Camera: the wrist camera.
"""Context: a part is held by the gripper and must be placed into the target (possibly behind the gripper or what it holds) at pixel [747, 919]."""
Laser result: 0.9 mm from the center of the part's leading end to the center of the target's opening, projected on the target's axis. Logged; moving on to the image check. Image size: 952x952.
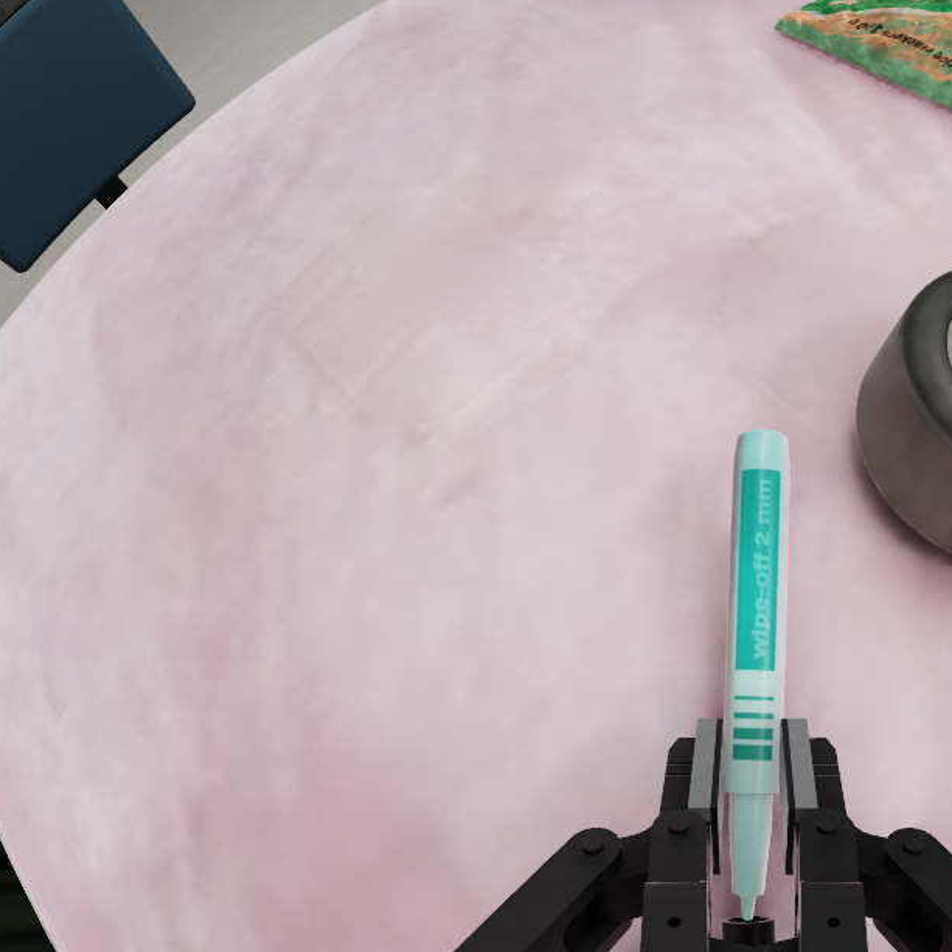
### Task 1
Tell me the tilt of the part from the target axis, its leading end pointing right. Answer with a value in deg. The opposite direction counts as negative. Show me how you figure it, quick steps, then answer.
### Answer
Leading end at [747, 919]
50 mm back along its center line: [753, 744]
If it were straight, that would be at [740, 745]
The difference has a component of 12.0 px right
At about 3.56 px/mm, that's 12.0 / 3.56 = 3.4 mm
Its tail end leans asin(3.4 / 50) = 4° that way, so its leading end points left
So: -4
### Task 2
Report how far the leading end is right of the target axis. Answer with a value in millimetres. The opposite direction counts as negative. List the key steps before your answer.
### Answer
Leading end at [747, 919], target at [747, 919]
Gap along the axis ≈ 0.9 mm
Pushed straight in, it lands at [747, 922]
Its miss has a component of 0.6 px left
Scale that way ≈ 3.45 px/mm
Offset = 0.6 / 3.45 = 0.2 mm
So: -0.2
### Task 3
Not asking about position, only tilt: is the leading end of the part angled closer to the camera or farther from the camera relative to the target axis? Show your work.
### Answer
If it were straight, the part would be seen about 82° from end-on
It's seen about 75° from end-on
Its tail end leans 82 - 75 = 7° closer to the camera, so its leading end points farther from the camera
So: Farther
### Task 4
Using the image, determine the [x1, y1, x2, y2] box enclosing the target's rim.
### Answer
[727, 916, 768, 922]
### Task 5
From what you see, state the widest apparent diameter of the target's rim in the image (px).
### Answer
41
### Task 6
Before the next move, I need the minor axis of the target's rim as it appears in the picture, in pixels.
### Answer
6
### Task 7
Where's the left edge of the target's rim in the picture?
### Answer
[727, 920]
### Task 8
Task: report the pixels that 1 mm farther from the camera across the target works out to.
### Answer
0.4
